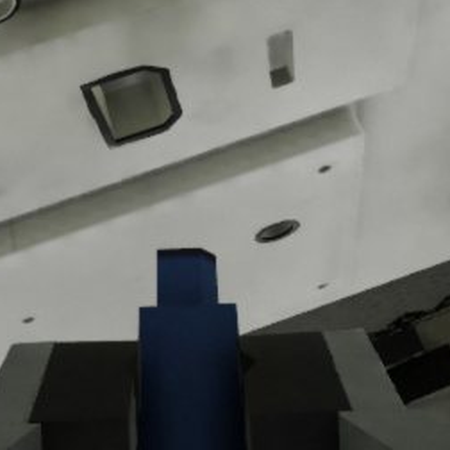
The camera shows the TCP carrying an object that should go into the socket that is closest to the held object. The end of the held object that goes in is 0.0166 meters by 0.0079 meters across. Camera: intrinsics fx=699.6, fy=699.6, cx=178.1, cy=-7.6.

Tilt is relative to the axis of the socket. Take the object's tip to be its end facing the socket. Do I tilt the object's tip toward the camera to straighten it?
Yes.
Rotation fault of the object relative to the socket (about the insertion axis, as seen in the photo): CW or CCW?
CW
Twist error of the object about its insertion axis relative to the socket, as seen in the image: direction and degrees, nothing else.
clockwise 8°
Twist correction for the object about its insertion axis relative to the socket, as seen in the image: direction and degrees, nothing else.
counterclockwise 8°
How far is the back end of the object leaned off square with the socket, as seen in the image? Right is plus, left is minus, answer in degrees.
-14°
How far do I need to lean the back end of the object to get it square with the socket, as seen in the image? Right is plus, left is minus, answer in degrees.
14°
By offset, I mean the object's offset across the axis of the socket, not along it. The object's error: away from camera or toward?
Toward the camera.
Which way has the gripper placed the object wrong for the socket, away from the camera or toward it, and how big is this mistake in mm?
Toward the camera, 4.5 mm.
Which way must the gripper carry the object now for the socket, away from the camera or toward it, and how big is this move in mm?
Away from the camera, 4.5 mm.
